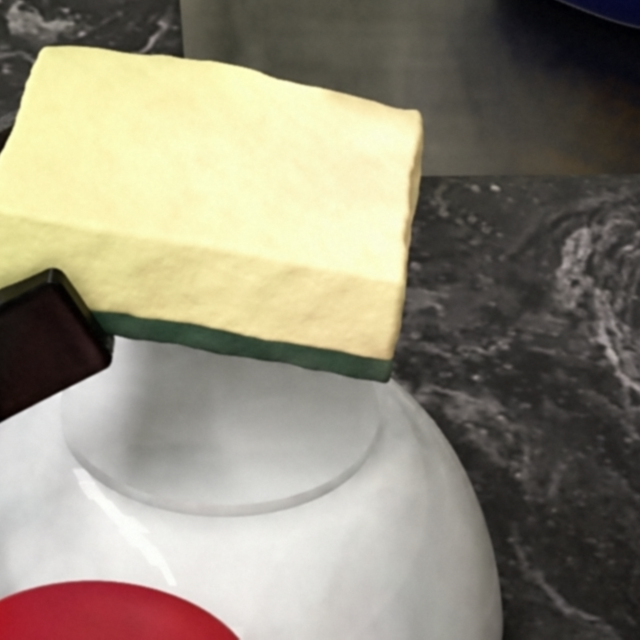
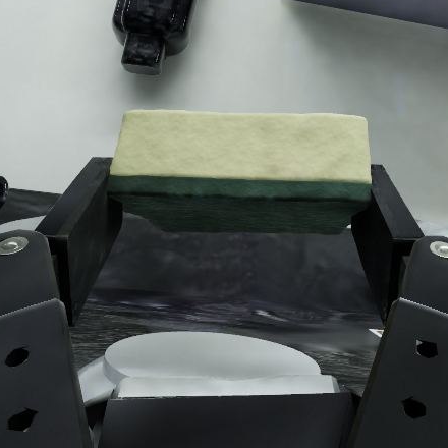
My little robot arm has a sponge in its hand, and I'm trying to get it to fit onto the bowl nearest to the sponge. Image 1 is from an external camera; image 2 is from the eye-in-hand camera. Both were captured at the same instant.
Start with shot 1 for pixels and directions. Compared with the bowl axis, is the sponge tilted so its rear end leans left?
no
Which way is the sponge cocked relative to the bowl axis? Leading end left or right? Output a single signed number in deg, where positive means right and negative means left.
-7
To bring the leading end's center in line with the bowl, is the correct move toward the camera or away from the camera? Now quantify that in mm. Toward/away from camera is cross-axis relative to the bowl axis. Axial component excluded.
away, 2.6 mm
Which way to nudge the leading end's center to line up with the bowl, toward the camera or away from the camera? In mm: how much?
away, 2.6 mm
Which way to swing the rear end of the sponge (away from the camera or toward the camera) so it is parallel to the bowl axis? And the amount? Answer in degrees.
toward, 4 degrees
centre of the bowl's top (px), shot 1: (219,406)
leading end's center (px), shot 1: (201,256)
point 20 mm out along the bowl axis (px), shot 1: (222,325)
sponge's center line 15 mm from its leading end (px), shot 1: (211,190)
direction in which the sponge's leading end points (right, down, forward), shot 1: [-0.13, 0.84, 0.52]
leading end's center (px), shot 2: (243,222)
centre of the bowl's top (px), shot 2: (215,356)
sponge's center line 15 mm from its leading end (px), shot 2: (247,175)
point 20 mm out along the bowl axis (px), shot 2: (226,282)
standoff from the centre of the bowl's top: 38.1 mm
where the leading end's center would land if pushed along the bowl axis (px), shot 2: (224,361)
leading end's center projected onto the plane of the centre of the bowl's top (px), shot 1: (197,413)
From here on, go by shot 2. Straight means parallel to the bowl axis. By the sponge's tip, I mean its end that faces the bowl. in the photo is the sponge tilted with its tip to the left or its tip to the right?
right
